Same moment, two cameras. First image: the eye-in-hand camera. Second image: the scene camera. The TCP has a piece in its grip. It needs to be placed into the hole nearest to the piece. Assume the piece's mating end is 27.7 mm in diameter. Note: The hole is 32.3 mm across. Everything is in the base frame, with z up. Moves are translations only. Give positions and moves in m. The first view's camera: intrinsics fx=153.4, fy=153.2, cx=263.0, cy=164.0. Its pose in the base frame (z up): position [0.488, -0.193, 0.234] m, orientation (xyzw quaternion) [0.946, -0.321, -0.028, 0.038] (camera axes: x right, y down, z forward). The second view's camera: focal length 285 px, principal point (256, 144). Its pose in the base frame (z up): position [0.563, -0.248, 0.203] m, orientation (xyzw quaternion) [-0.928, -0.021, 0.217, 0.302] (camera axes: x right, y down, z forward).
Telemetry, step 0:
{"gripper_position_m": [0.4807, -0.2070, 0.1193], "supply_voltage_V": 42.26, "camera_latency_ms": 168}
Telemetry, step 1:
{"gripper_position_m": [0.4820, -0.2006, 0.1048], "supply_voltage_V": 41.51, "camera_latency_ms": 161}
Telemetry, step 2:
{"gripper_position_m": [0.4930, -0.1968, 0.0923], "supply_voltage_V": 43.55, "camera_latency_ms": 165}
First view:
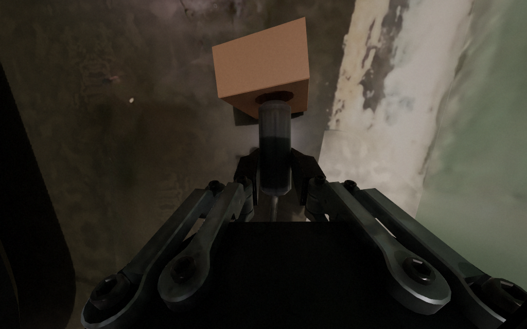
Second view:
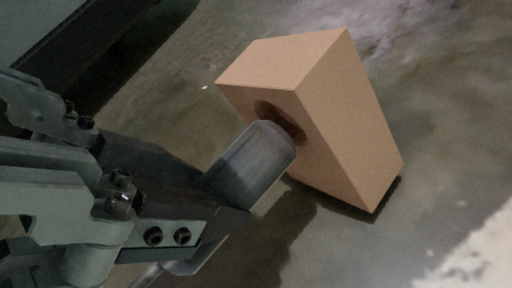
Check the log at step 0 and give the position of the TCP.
[0.4807, -0.2070, 0.1193]
